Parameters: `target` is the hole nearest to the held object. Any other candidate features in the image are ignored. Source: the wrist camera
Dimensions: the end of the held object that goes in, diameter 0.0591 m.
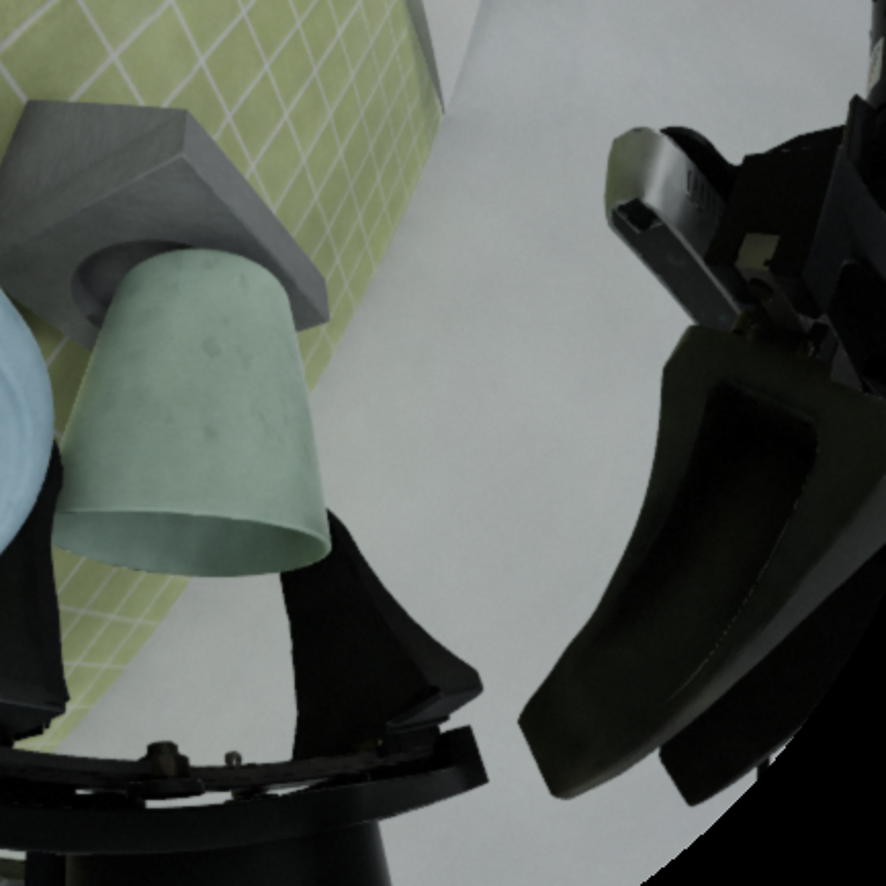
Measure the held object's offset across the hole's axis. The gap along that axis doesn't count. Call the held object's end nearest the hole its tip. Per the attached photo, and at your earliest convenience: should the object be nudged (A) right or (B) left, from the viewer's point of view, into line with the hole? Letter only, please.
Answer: B
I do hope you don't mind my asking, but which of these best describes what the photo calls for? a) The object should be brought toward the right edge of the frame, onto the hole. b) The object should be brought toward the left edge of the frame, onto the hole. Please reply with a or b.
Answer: b
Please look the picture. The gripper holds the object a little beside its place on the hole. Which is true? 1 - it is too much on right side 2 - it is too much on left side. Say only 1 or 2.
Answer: 1
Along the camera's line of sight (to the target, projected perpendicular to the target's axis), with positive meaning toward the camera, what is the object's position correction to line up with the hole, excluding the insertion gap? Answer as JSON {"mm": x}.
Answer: {"mm": -6.7}
